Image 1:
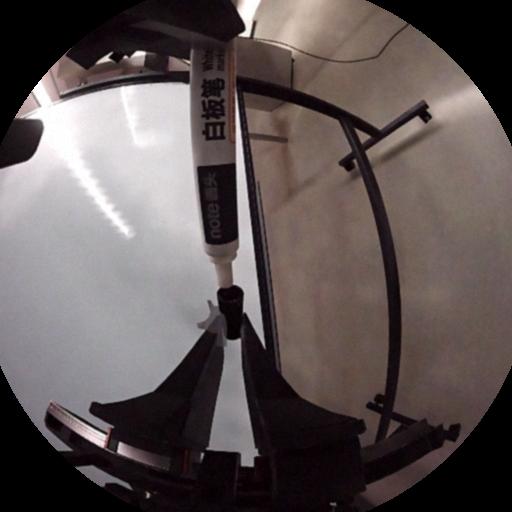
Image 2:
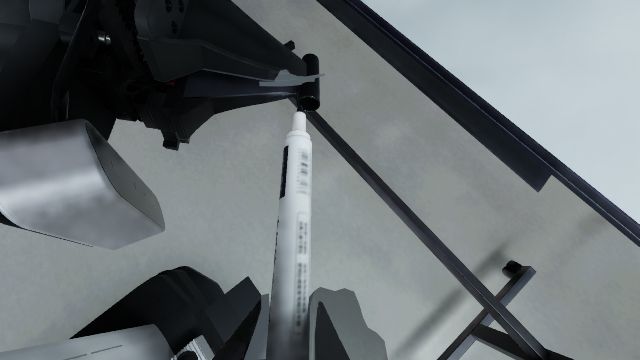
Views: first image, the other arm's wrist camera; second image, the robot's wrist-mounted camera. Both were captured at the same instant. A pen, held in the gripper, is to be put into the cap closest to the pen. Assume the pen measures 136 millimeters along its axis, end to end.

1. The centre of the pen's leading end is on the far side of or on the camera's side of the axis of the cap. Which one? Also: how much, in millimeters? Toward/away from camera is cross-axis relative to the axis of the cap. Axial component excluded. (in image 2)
2.0 mm to the camera's side
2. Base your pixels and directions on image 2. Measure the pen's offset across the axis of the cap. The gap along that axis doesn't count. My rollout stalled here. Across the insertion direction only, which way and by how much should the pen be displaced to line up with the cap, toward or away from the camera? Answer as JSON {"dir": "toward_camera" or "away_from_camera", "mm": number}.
{"dir": "away_from_camera", "mm": 2.0}
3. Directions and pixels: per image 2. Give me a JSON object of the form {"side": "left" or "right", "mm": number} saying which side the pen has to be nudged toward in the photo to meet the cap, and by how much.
{"side": "right", "mm": 4.8}
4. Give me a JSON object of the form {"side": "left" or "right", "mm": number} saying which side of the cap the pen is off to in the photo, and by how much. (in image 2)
{"side": "left", "mm": 4.8}
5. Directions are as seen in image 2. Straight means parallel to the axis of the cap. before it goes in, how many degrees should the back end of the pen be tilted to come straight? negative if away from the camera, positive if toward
-3°
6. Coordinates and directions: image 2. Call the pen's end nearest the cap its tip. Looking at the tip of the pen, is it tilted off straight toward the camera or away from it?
Away
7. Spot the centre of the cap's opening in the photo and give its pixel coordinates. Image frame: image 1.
(230, 292)
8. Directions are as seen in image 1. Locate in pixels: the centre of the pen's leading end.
(227, 295)
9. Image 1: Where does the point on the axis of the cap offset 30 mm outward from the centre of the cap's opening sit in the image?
(228, 241)
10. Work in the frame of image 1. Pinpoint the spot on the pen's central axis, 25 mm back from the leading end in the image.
(221, 250)
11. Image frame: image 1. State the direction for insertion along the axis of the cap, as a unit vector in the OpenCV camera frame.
[-0.05, 0.85, 0.52]
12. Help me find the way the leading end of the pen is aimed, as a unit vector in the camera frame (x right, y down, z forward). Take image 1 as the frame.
[0.00, 0.85, 0.53]
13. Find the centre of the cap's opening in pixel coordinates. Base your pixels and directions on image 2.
(308, 104)
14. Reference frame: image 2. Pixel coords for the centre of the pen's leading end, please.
(300, 105)
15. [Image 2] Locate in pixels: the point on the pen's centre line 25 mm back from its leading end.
(298, 140)
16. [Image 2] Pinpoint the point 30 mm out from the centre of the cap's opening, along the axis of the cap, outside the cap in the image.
(306, 147)
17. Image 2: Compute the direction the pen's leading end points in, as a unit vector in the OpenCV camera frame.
[0.00, -0.89, 0.45]
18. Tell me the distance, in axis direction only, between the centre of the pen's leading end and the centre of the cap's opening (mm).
3.3
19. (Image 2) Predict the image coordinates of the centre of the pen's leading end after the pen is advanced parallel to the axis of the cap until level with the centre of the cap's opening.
(300, 101)
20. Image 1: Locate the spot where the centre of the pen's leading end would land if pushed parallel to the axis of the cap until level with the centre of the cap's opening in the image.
(227, 299)
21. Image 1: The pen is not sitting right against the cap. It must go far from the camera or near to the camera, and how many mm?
Far from the camera, by 5.0 mm.
